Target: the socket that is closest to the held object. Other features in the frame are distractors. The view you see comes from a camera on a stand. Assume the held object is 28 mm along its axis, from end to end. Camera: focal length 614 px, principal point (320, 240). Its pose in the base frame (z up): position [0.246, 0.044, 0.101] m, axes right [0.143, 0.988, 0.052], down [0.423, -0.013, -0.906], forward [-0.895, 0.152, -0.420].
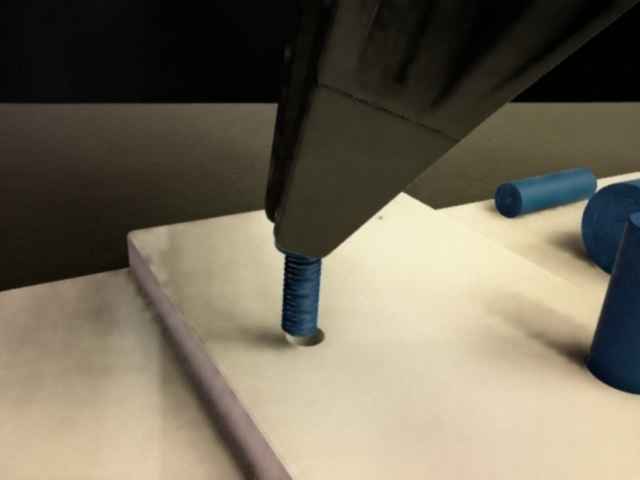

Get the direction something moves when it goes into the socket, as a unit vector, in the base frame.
[0.00, 0.00, -1.00]
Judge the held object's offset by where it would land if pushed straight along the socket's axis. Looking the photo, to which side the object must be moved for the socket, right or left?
Right
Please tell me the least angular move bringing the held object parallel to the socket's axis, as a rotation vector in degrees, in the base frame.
[1, 1, 0]
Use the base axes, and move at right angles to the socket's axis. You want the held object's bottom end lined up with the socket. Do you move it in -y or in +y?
+y
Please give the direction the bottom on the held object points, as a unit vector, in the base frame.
[0.02, -0.02, -1.00]
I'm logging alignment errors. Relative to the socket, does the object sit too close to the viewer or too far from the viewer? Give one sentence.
It sits too close to the viewer.
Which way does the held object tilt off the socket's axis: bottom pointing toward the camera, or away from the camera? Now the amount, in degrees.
toward, 1°
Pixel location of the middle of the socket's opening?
(305, 334)
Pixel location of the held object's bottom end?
(298, 328)
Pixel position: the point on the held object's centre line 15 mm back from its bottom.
(302, 268)
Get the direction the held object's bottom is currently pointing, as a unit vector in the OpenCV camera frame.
[-0.07, 0.91, 0.40]
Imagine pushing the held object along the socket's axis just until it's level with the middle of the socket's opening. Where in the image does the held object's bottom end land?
(298, 345)
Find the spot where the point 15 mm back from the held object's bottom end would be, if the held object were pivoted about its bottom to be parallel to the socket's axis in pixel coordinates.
(301, 269)
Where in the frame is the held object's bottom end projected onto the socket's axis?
(306, 318)
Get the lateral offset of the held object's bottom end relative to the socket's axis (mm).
5 mm
